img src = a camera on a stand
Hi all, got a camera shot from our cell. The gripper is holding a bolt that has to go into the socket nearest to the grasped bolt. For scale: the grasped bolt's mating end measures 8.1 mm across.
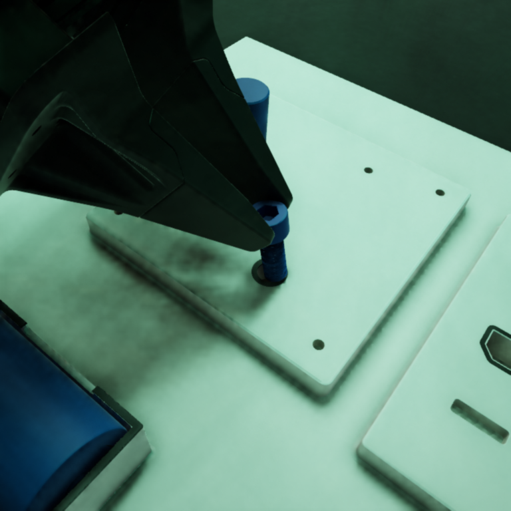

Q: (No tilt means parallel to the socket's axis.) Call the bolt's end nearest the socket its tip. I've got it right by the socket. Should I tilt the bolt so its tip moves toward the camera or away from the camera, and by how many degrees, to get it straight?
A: Tip away from the camera, 3.7°
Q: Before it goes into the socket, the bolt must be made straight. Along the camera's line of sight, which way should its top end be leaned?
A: Toward the camera
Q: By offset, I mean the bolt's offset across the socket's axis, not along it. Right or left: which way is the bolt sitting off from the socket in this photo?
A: right
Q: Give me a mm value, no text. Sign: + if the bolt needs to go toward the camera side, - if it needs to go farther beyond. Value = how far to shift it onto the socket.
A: -1
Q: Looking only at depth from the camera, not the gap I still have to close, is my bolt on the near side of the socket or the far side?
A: It's on the near side.
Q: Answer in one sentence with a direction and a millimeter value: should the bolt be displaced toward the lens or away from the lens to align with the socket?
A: It should be displaced 1 mm away from the lens.
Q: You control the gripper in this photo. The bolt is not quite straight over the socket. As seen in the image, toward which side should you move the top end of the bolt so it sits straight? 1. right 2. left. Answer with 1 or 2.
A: 1
